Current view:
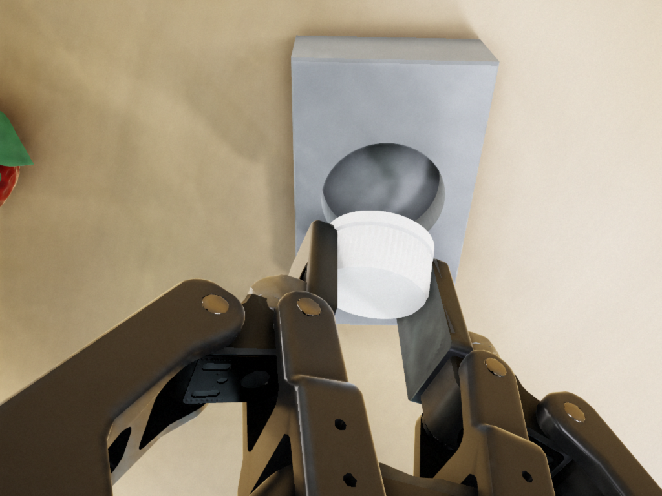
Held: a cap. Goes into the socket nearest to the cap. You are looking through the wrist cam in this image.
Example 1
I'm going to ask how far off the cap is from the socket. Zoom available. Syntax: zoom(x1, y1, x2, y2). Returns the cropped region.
zoom(280, 100, 540, 360)
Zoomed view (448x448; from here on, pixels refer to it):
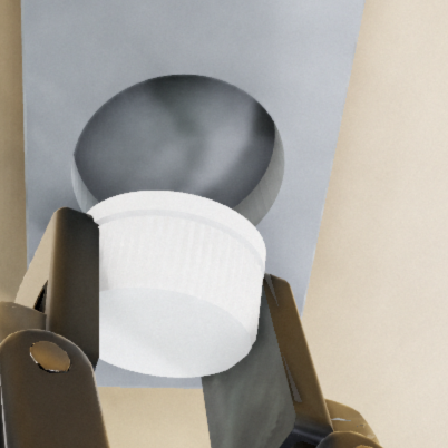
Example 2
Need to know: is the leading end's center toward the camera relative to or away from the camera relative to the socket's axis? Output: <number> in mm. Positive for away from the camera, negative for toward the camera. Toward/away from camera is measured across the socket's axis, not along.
6.9
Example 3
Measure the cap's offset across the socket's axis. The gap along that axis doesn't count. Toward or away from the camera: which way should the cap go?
Toward the camera
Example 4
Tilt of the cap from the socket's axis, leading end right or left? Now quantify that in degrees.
right, 13°
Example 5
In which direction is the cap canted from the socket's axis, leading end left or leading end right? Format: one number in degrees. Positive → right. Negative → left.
13
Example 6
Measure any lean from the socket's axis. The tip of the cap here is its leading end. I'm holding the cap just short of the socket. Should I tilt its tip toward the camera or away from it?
Away from the camera.
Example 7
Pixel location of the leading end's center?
(170, 246)
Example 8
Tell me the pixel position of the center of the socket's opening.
(177, 172)
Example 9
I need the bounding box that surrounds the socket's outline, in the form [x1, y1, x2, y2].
[71, 74, 284, 259]
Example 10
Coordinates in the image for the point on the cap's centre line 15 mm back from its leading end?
(158, 325)
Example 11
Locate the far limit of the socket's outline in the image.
(188, 258)
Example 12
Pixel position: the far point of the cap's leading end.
(184, 295)
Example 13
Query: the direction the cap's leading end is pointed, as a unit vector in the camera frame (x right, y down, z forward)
[0.17, -0.83, 0.53]
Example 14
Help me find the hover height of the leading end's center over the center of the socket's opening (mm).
11.7 mm
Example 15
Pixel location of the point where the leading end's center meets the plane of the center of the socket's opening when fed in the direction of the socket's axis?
(165, 208)
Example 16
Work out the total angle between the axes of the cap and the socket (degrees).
24°
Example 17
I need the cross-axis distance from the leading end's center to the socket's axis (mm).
7.5 mm
